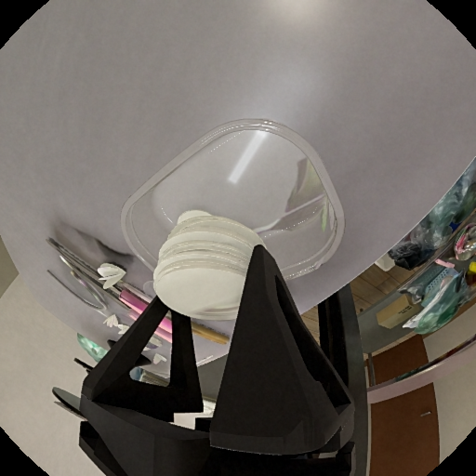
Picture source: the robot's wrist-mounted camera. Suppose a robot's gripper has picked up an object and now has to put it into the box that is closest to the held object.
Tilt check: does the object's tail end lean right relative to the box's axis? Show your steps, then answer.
Leading end at (213, 250)
30 mm back along its center line: (208, 299)
If it were straight, that would be at (197, 293)
The difference has a component of 11.6 px right
At about 2.18 px/mm, that's 11.6 / 2.18 = 5.3 mm
Its tail end leans asin(5.3 / 30) = 10° that way, so its leading end points left
Answer: Yes
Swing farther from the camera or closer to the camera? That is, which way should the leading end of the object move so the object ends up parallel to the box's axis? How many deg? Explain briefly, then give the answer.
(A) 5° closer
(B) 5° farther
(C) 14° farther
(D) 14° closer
If it were straight, the object would be seen about 45° from end-on
It's seen about 50° from end-on
Its tail end leans 50 - 45 = 5° farther from the camera, so its leading end points closer to the camera
Answer: B
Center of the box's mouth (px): (217, 238)
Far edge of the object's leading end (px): (204, 275)
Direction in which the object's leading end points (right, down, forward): [0.02, -0.72, 0.70]
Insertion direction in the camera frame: [0.17, -0.61, 0.77]
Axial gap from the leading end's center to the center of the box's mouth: 9.2 mm
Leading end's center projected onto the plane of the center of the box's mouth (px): (217, 240)
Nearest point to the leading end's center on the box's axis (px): (213, 249)
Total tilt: 11°
